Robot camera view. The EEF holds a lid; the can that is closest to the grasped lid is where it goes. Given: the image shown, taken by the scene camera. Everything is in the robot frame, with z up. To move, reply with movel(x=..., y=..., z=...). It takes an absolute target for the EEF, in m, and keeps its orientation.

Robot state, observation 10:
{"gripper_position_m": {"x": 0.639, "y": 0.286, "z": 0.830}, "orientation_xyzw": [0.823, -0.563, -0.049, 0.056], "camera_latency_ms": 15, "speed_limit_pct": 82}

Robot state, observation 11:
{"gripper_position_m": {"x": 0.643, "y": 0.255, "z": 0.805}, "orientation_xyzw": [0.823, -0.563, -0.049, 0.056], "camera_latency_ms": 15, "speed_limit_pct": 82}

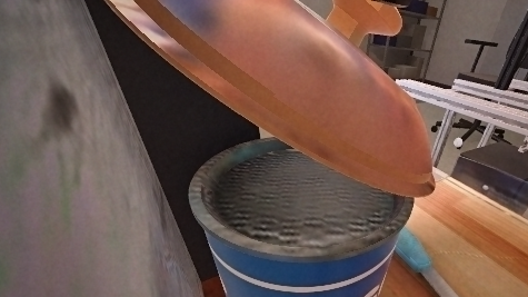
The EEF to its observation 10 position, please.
movel(x=0.639, y=0.286, z=0.830)
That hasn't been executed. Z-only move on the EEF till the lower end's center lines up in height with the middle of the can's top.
movel(x=0.643, y=0.255, z=0.780)
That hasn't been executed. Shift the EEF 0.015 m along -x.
movel(x=0.628, y=0.255, z=0.805)
